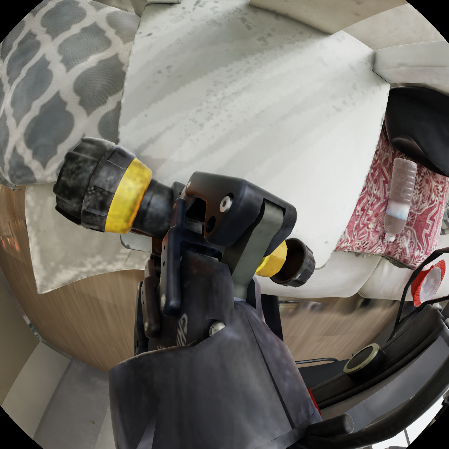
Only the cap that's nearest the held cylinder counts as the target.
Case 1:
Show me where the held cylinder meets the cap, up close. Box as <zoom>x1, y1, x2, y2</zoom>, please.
<zoom>150, 80, 410, 340</zoom>
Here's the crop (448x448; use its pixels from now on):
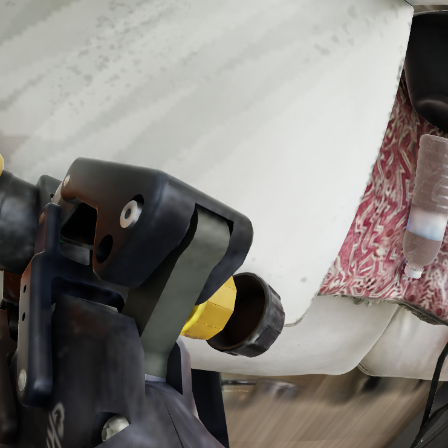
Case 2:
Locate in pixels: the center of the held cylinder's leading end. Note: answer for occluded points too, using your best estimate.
x=208, y=303
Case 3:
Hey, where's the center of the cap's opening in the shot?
x=233, y=310
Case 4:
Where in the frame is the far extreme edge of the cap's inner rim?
x=211, y=297
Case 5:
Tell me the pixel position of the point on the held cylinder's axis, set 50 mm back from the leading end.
x=139, y=276
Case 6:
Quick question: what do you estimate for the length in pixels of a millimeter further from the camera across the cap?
1.1
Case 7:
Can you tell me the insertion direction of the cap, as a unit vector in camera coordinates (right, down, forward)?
[0.79, 0.48, 0.40]
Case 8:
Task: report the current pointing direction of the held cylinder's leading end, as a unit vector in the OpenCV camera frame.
[0.84, 0.36, 0.41]
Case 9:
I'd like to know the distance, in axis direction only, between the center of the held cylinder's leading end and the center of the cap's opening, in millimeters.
13.6 mm
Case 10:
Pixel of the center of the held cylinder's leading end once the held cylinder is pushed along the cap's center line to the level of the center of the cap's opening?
x=222, y=311
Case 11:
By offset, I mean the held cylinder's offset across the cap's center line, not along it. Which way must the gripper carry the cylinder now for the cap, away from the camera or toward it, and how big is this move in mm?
Toward the camera, 7.6 mm.
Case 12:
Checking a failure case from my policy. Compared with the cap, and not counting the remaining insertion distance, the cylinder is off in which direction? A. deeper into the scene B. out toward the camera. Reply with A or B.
A
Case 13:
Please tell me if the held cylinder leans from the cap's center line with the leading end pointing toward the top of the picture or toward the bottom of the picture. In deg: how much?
up, 7.1°
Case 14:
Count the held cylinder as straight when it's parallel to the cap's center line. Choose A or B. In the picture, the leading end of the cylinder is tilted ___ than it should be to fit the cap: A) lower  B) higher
B
